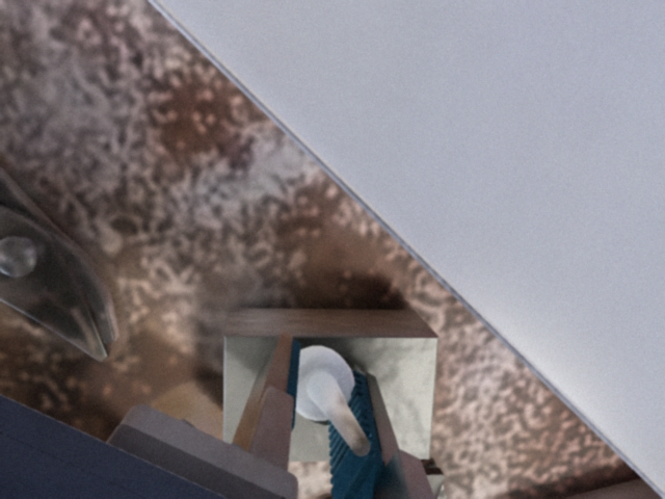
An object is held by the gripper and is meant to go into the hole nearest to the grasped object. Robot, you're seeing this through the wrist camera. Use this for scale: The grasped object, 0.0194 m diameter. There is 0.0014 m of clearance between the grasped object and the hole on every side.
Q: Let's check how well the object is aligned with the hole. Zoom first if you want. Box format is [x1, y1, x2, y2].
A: [190, 249, 440, 499]
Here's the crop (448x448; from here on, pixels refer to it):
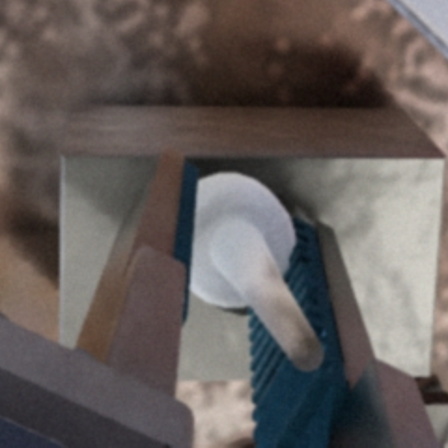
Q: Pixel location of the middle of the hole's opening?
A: (253, 254)
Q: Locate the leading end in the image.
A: (225, 230)
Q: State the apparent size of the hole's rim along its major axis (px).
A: 132 px
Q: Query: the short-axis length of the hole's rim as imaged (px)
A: 122 px
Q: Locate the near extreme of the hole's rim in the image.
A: (239, 193)
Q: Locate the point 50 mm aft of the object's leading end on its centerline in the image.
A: (273, 303)
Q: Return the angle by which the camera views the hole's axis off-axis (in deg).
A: 24°
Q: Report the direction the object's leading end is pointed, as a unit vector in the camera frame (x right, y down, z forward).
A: [-0.14, 0.06, 0.99]
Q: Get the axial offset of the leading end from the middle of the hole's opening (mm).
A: 2.3 mm
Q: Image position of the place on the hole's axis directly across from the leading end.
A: (255, 260)
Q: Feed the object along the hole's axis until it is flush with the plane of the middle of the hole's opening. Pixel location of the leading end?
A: (224, 225)
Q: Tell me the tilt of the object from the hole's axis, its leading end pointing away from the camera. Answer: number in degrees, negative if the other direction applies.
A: 12
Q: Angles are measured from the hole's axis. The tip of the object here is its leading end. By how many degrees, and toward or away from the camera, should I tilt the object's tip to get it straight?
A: 12 degrees, toward the camera.
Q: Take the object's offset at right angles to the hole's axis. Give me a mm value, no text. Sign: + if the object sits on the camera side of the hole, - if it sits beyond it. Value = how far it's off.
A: 6.4
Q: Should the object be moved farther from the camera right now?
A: Yes
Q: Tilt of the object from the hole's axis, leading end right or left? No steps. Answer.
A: left
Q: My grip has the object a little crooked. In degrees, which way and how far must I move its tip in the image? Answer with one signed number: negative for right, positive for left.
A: -5°
